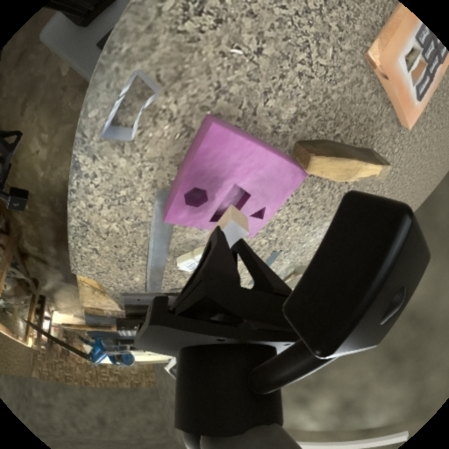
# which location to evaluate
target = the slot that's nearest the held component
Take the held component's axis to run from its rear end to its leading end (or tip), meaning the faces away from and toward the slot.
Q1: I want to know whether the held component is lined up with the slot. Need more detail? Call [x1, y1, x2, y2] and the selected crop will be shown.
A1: [180, 160, 280, 260]
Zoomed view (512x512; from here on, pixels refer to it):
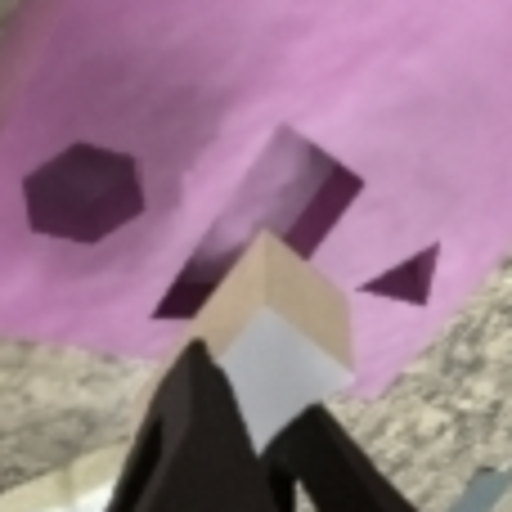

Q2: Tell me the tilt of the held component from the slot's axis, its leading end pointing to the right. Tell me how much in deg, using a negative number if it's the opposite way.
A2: 13.9

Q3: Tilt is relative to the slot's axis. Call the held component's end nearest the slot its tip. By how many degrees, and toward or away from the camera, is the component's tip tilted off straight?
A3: 8.0 degrees, away from the camera.

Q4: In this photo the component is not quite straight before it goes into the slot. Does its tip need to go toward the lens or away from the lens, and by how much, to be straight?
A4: Toward the lens, 8.0°
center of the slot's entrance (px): (263, 240)
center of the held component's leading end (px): (244, 342)
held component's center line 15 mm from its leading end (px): (242, 406)
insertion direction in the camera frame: [-0.24, -0.74, 0.63]
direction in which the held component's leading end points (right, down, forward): [0.02, -0.71, 0.70]
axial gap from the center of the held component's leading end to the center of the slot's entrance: 22.3 mm
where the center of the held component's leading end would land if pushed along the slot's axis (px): (214, 255)
